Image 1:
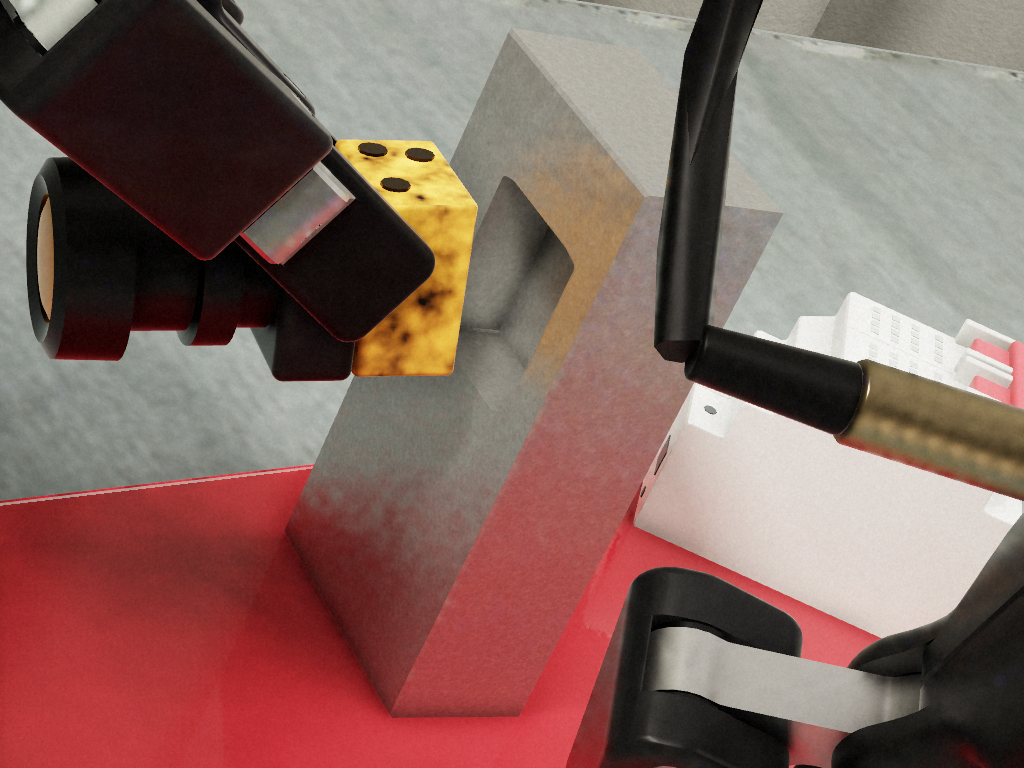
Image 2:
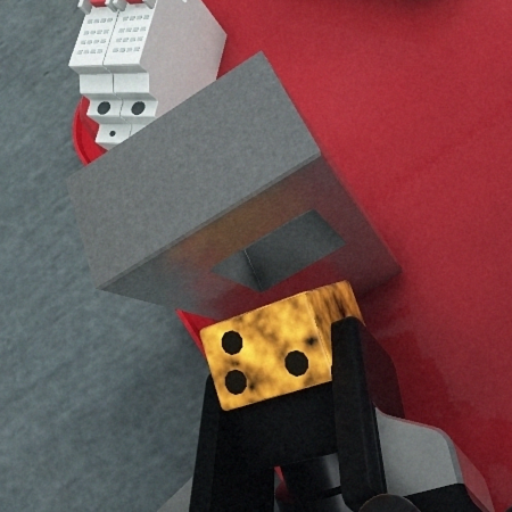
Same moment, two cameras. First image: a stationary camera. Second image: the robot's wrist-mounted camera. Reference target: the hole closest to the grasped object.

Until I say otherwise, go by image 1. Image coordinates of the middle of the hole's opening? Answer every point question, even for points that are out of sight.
(502, 295)
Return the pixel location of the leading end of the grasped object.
(444, 257)
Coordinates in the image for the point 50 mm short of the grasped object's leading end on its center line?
(162, 257)
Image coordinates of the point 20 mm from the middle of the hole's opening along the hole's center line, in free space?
(407, 286)
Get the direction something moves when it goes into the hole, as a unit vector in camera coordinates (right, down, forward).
[0.82, 0.06, 0.57]
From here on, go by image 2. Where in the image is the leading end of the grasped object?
(278, 302)
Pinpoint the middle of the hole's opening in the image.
(283, 255)
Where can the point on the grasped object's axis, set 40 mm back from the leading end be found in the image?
(336, 474)
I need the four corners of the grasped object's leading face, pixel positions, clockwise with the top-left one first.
(196, 330), (305, 290), (349, 278), (259, 311)
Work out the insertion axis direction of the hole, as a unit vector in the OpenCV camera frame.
[-0.40, -0.79, 0.47]
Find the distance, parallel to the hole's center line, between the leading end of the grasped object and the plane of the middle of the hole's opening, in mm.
11.1 mm
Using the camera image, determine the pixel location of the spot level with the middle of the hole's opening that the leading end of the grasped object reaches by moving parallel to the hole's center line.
(260, 263)
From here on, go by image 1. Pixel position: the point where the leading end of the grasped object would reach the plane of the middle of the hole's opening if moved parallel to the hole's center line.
(496, 262)
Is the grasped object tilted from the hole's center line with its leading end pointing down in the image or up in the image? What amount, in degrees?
Up, 6 deg
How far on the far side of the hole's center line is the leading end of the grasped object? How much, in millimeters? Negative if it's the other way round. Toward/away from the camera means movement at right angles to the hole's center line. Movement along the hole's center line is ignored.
3.1
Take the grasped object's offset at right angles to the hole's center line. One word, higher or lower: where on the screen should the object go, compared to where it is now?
lower
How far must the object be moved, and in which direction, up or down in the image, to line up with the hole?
5.7 mm down
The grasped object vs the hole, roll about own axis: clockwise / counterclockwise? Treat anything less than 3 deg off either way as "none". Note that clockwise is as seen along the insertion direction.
Counterclockwise
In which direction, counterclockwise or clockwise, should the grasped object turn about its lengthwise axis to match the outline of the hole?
Clockwise
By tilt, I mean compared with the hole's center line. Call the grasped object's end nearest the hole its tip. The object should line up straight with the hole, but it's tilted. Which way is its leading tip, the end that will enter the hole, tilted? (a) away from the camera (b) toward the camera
b
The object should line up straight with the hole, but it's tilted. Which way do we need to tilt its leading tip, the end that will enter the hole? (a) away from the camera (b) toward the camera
a
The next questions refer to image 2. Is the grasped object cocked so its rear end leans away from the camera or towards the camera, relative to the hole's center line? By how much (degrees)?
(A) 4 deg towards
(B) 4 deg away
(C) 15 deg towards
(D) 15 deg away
D
